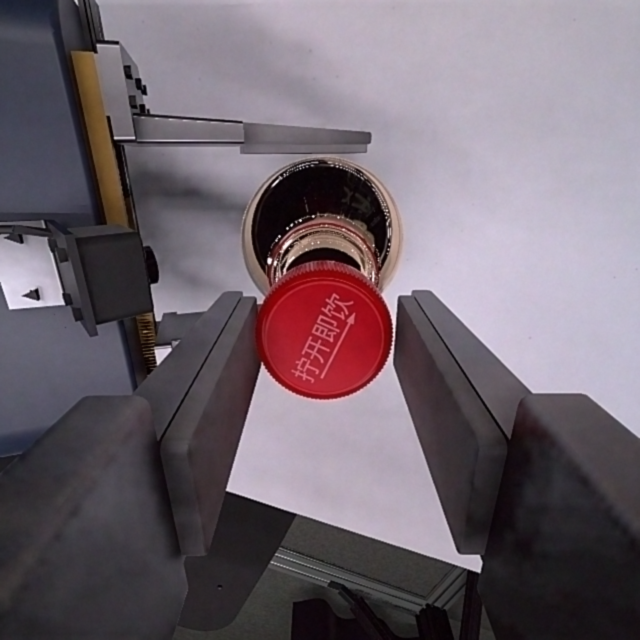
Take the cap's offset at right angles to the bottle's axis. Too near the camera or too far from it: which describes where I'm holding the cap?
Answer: Too far from it.

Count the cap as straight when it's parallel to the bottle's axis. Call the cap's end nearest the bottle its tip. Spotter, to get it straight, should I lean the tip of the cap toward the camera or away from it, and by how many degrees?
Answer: Toward the camera, 6°

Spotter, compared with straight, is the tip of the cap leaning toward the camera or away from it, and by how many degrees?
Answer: Away from the camera, 6°
